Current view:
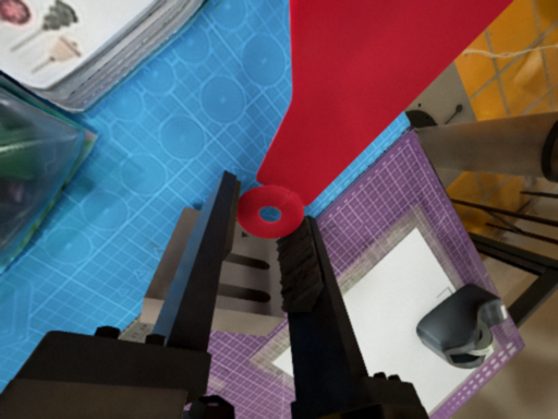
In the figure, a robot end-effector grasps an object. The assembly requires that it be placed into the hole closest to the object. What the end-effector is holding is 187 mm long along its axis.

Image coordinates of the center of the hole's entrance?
(241, 260)
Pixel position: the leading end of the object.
(257, 236)
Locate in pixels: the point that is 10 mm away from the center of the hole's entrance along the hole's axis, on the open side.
(247, 251)
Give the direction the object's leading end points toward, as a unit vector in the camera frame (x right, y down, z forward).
[-0.45, 0.73, 0.52]
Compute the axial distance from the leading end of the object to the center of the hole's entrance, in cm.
2.3 cm
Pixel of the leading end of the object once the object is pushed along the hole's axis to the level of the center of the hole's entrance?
(244, 258)
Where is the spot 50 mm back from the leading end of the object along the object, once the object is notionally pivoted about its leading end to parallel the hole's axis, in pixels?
(297, 169)
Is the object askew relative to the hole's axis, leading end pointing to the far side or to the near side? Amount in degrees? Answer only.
near side, 3°
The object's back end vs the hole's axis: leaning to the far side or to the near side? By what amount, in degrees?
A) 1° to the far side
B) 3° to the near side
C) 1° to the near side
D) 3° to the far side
D
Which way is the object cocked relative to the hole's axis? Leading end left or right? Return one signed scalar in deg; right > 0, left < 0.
0
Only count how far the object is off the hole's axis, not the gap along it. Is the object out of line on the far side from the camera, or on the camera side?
On the far side from the camera, 2 mm.
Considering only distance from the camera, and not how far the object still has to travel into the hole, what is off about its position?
It is too far from the camera
